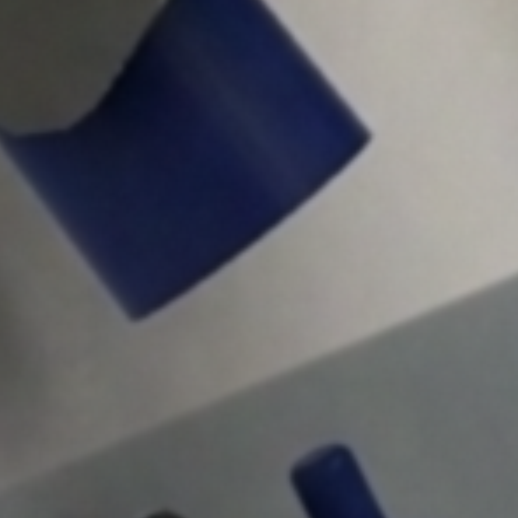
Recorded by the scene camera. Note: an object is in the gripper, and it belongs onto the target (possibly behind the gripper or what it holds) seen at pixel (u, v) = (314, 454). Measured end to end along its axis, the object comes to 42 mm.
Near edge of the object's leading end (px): (255, 243)
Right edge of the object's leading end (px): (372, 134)
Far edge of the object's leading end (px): (246, 214)
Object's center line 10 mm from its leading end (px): (150, 99)
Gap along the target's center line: 15 mm
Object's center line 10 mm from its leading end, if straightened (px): (176, 86)
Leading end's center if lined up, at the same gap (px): (201, 241)
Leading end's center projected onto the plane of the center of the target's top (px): (363, 443)
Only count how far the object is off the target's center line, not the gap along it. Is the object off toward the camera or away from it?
toward
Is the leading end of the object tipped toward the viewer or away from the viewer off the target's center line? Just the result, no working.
Toward
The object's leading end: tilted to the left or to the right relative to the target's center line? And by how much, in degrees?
Right, 10°
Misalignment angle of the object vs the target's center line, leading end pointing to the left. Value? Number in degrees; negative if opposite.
-10
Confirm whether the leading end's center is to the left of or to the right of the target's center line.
Right
